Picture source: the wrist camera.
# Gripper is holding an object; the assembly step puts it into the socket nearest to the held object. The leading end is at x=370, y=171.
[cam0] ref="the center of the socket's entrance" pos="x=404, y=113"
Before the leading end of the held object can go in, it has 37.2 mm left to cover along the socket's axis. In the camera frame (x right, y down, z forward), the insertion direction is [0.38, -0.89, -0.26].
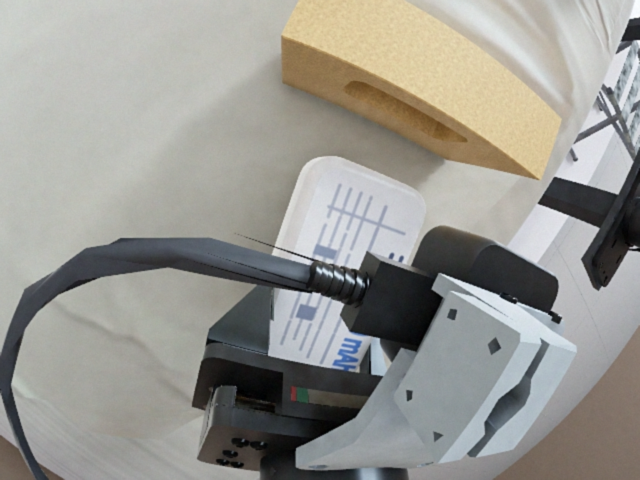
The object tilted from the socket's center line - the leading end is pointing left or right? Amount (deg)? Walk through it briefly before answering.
Leading end at x=370, y=171
50 mm back along its center line: x=338, y=257
If it were straight, that would be at x=334, y=253
The difference has a component of 5.0 px right
At about 1.78 px/mm, that's 5.0 / 1.78 = 2.8 mm
Its rear end leans asin(2.8 / 50) = 3° that way, so its leading end points left
Answer: 3° left

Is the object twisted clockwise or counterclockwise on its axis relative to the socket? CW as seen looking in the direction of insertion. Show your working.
Across its leading end, its midline runs from x=326, y=153 to x=410, y=188
Matched to the socket, that would run from x=325, y=154 to x=411, y=188
So it's rolled about 2° clockwise
Answer: Clockwise

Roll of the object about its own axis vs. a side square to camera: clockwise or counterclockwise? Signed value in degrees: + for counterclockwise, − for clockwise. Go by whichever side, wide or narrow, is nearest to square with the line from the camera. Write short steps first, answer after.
Across its leading end, its midline runs from x=326, y=153 to x=410, y=188
Square to the camera, that would run from x=325, y=155 to x=415, y=189
So it's rolled about 19° clockwise
Answer: -19

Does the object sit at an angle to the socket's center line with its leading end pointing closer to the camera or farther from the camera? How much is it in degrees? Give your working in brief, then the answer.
If it were straight, the object would be seen about 89° from end-on
It's seen about 85° from end-on
Its rear end leans 89 - 85 = 4° closer to the camera, so its leading end points farther from the camera
Answer: 4° farther

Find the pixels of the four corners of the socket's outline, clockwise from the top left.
x=339, y=90, x=355, y=77, x=473, y=143, x=438, y=140

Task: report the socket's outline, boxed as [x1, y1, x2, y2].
[339, 77, 473, 143]

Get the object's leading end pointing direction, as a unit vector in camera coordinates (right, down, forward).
[0.34, -0.92, -0.17]

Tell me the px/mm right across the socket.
1.9

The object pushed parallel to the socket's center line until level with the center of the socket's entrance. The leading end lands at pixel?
x=396, y=110

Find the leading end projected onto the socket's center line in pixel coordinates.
x=378, y=175
